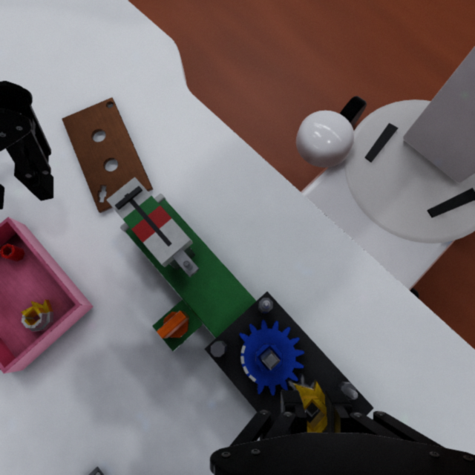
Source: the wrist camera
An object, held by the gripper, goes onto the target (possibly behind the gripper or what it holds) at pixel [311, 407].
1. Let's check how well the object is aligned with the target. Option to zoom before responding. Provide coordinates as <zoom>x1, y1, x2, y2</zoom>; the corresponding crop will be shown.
<zoom>250, 350, 360, 460</zoom>
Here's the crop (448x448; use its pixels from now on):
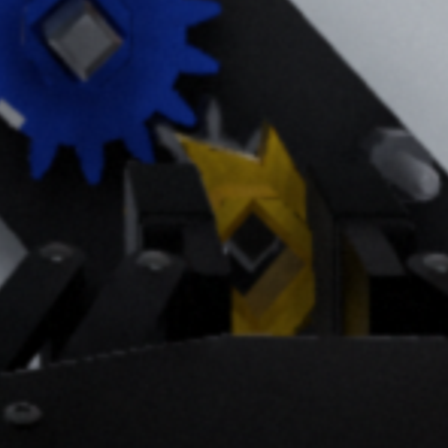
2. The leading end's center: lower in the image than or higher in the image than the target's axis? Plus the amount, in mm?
Higher, 0.4 mm
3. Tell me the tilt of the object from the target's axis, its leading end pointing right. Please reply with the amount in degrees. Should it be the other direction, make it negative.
0
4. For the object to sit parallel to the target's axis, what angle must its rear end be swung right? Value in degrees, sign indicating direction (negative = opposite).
0
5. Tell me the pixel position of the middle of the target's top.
(251, 232)
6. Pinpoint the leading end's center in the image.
(239, 243)
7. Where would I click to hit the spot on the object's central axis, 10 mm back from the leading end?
(251, 260)
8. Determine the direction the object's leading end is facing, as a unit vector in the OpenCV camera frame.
[0.03, 0.24, 0.97]
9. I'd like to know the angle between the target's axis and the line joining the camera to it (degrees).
14°
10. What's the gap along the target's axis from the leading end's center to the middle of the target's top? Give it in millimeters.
Can't tell exactly from nearly end-on: roughly 0 to 18 mm. A look from the side would help.
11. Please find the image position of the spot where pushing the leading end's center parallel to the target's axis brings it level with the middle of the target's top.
(228, 229)
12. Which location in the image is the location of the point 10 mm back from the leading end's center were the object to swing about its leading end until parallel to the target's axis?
(251, 260)
